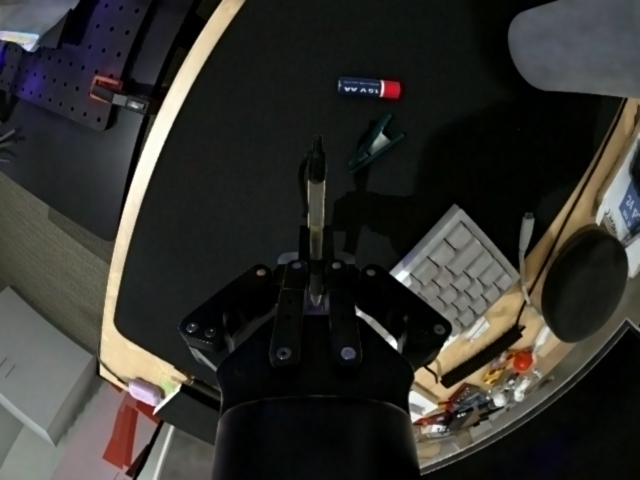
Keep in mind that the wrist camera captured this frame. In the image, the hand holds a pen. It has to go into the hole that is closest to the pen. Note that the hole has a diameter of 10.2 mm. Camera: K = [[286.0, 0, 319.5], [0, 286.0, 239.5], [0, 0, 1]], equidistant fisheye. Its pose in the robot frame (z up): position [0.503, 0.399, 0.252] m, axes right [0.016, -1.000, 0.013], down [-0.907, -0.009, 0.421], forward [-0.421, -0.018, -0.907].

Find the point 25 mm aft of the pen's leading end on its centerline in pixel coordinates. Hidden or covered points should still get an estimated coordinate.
(315, 284)

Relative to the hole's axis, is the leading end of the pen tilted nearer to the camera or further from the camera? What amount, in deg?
further, 13 degrees

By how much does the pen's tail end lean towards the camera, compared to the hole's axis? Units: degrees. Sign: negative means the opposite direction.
13

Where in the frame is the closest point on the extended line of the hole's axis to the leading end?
(312, 306)

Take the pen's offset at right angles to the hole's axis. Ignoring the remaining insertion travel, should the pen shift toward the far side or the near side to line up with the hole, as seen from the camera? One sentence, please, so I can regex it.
It should shift toward the near side.

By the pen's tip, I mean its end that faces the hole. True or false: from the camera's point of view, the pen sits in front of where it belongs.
False

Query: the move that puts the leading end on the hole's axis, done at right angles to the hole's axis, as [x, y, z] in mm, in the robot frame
[0.0, 3.3, 2.7]

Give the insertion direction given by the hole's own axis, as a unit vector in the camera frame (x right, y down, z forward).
[-0.02, 0.91, 0.42]

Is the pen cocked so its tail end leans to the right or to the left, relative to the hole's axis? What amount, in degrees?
left, 1 degree

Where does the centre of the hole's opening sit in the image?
(312, 307)

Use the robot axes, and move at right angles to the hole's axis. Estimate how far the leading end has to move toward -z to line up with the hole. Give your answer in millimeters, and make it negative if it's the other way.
-2.7

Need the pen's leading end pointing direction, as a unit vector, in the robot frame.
[-0.97, -0.01, -0.23]

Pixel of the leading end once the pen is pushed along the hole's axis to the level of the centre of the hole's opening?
(315, 305)

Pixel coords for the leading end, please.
(315, 304)

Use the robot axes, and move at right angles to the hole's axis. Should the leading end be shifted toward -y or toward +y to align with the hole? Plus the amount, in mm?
+y, 3.3 mm

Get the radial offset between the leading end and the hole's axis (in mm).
4.3 mm
